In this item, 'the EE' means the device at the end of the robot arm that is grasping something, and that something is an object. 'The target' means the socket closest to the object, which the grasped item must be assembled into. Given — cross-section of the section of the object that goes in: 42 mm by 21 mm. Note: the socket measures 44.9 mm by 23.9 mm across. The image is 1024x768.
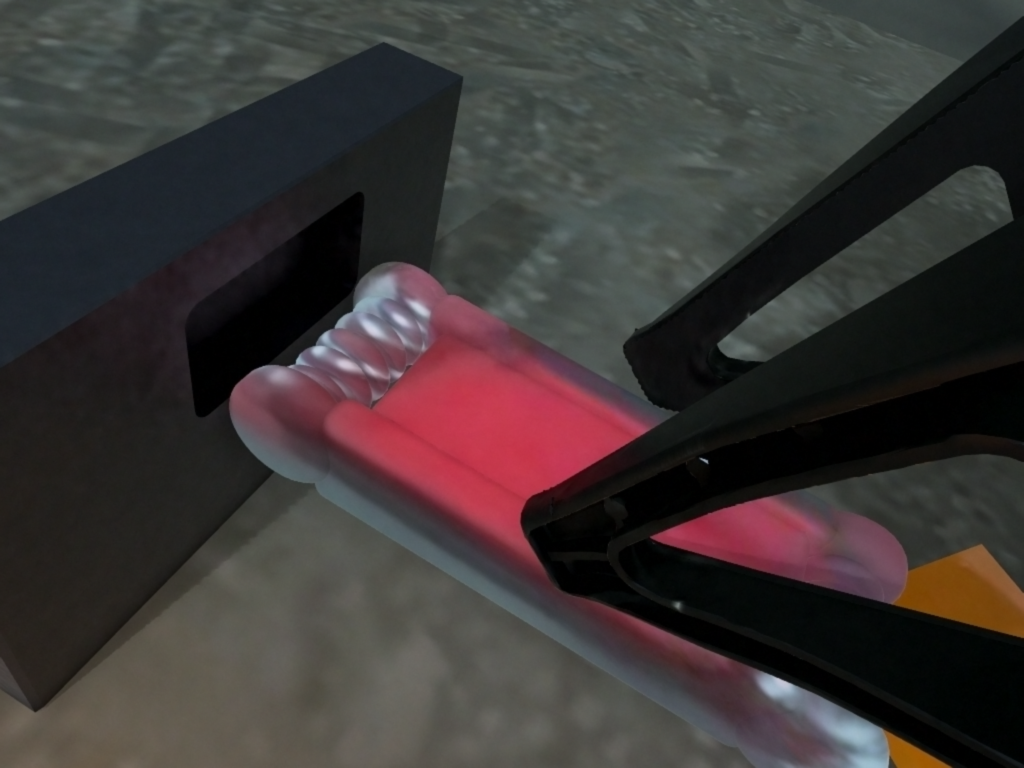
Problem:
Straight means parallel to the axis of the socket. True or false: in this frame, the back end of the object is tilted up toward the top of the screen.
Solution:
False

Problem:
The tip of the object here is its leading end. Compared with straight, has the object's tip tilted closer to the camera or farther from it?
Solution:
Closer to the camera.

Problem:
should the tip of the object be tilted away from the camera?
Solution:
yes

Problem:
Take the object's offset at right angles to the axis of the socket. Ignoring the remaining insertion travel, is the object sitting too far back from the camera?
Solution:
Yes.

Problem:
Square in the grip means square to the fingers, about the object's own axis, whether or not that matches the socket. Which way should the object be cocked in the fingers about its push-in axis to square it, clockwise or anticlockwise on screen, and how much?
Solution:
clockwise, 4°

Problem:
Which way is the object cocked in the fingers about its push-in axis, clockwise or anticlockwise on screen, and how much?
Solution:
anticlockwise, 4°

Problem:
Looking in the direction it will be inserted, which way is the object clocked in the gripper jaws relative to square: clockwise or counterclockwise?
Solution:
Counterclockwise

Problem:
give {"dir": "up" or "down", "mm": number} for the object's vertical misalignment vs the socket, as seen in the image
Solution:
{"dir": "down", "mm": 4.4}
